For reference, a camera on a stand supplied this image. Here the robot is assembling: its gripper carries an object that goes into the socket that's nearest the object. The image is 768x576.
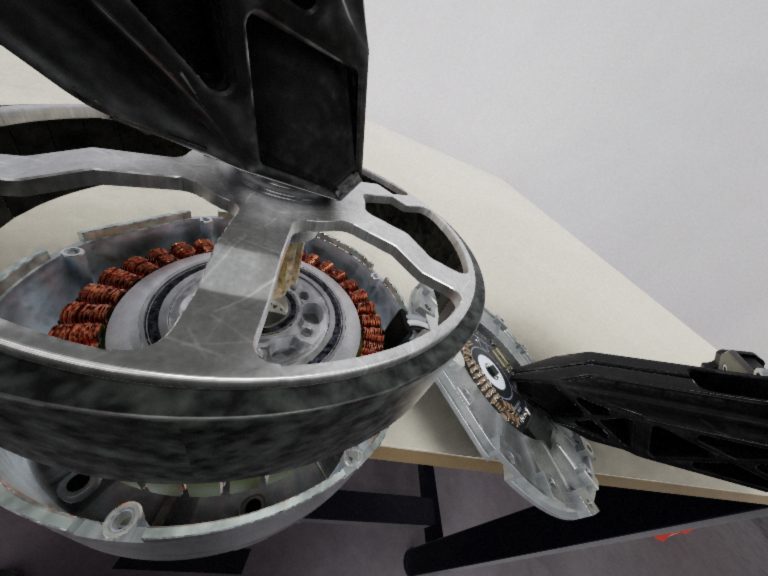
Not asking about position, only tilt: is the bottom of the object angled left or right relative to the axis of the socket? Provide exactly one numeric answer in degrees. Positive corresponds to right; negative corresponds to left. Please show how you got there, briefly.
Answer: Bottom at (273, 290)
20 mm back along its center line: (281, 219)
If it were straight, that would be at (283, 220)
The difference has a component of 1.9 px left
At about 5.25 px/mm, that's 1.9 / 5.25 = 0.4 mm
Its rear end leans asin(0.4 / 20) = 1° that way, so its bottom points right
So: 1
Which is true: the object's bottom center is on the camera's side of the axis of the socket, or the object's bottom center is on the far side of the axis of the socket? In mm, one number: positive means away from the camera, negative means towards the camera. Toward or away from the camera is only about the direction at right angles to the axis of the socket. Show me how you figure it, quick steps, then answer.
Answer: Bottom at (273, 290), socket at (259, 305)
Gap along the axis ≈ 9.5 mm
Pushed straight in, it lands at (269, 316)
Its miss has a component of 10.0 px towards the camera
Scale that way ≈ 2.67 px/mm
Offset = 10.0 / 2.67 = 3.7 mm
So: -3.7
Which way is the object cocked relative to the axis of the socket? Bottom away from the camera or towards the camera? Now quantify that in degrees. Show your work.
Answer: If it were straight, the object would be seen about 47° from end-on
It's seen about 48° from end-on
Its rear end leans 48 - 47 = 1° away from the camera, so its bottom points towards the camera
So: Towards, 1 degree
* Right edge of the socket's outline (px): (288, 307)
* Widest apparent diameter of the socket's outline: 60 px
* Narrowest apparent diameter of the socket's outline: 39 px
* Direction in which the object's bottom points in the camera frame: [-0.33, 0.74, 0.58]
